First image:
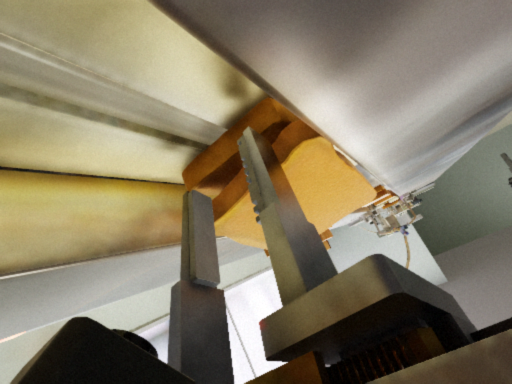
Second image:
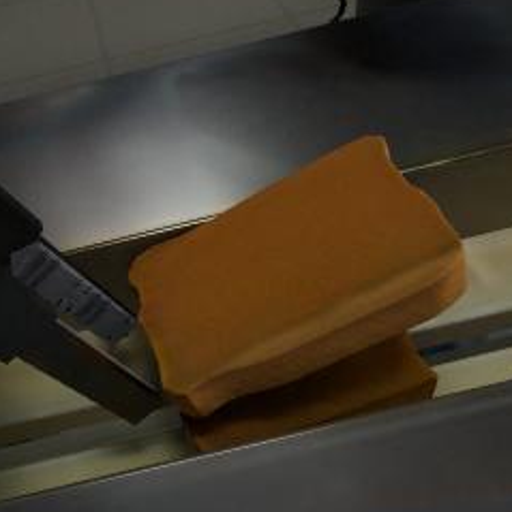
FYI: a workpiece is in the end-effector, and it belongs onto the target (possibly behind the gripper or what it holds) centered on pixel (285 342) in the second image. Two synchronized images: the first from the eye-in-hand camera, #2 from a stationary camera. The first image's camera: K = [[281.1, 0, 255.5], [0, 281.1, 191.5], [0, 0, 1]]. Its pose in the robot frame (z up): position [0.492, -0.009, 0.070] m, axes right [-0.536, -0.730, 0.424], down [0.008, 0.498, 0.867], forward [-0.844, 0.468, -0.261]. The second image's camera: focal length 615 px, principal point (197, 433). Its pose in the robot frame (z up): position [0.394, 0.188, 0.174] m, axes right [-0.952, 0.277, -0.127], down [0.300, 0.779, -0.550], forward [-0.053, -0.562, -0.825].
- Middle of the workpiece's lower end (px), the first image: (289, 193)
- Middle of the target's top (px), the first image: (269, 167)
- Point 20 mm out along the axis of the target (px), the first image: (284, 196)
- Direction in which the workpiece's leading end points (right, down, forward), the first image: [-0.34, -0.76, 0.55]
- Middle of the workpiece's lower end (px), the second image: (284, 291)
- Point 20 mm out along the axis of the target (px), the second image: (285, 299)
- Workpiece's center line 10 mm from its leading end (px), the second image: (274, 268)
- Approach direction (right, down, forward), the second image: [0.13, 0.55, 0.83]
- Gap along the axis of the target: 20 mm
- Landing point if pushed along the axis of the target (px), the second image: (285, 334)
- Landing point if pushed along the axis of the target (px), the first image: (274, 164)
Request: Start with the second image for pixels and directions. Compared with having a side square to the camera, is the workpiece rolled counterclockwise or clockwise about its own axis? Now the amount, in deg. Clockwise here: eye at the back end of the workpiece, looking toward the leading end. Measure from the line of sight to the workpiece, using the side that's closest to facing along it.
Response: 1° clockwise
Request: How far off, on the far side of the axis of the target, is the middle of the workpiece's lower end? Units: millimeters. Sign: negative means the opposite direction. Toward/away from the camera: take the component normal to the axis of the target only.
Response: 4
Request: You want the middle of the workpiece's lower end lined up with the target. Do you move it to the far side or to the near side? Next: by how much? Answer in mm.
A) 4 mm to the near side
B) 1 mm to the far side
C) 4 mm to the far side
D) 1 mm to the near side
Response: A
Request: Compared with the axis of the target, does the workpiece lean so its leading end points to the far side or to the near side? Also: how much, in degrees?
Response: 1° to the near side
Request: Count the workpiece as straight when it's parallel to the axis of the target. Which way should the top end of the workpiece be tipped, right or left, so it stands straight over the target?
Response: It should be tipped right.
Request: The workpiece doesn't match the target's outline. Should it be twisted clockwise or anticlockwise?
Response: anticlockwise
